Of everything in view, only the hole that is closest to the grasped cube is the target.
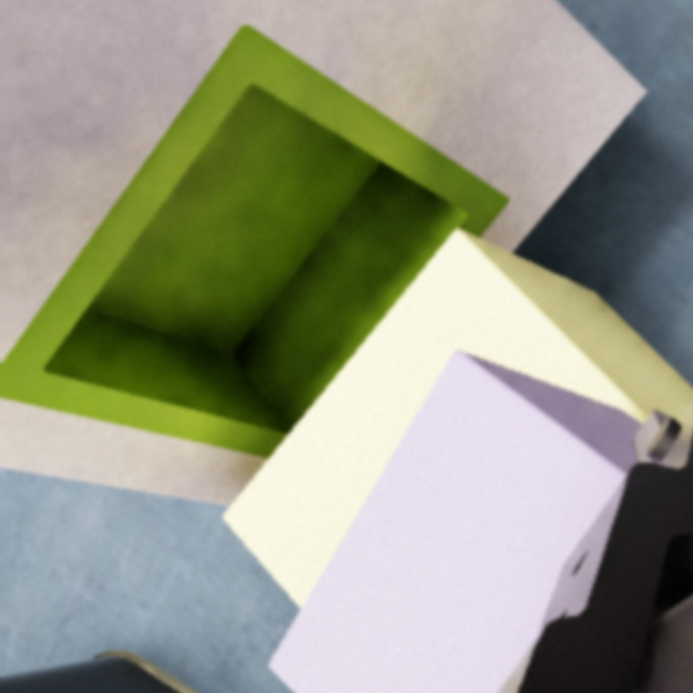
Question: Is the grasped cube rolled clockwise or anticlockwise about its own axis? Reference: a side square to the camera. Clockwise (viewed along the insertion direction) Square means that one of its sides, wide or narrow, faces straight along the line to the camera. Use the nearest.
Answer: anticlockwise
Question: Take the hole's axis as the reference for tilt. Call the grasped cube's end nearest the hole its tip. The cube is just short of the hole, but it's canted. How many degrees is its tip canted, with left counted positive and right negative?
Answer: +11°
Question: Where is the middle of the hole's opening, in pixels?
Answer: (273, 286)
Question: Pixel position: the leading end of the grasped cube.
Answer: (460, 524)
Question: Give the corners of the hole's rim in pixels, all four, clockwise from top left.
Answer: (250, 81), (469, 214), (290, 434), (41, 371)
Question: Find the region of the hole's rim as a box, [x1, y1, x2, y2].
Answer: [41, 81, 469, 434]
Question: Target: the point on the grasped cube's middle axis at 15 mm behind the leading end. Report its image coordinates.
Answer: (532, 583)
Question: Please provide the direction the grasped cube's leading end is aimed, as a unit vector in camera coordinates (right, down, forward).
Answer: [-0.73, -0.56, 0.40]
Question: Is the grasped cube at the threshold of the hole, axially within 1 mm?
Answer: no
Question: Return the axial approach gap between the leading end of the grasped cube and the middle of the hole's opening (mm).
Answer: 57.2 mm
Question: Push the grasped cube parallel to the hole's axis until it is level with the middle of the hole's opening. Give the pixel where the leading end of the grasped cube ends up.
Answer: (275, 286)
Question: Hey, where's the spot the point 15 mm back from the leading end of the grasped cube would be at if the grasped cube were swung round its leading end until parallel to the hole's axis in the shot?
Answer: (518, 597)
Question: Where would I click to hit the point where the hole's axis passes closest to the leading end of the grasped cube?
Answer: (459, 524)
